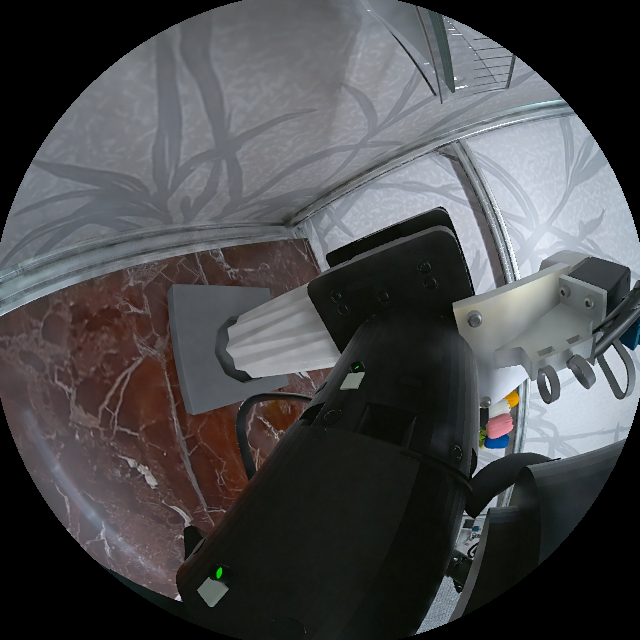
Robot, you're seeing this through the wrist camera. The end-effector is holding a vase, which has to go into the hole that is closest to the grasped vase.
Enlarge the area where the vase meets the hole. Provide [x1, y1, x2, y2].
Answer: [200, 270, 370, 440]
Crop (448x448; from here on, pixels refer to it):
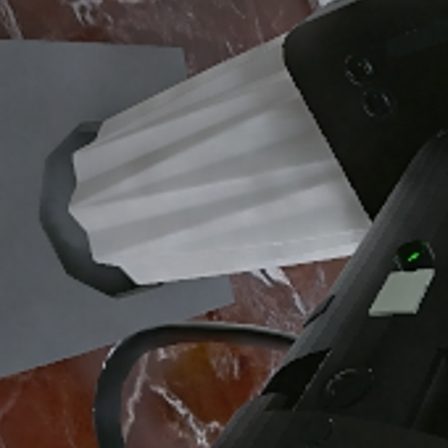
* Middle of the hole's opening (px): (120, 206)
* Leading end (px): (138, 199)
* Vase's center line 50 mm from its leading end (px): (204, 179)
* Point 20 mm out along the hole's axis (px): (143, 200)
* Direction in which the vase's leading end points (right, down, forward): [-0.77, 0.25, 0.59]
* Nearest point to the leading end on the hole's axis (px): (125, 205)
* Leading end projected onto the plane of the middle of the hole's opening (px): (133, 201)
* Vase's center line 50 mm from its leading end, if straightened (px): (203, 181)
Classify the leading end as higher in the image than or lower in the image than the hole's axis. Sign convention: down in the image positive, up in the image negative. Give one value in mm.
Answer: -1.0
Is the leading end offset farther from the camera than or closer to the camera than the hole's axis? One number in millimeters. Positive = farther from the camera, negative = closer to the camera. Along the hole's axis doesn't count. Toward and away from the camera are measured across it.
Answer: 8.6
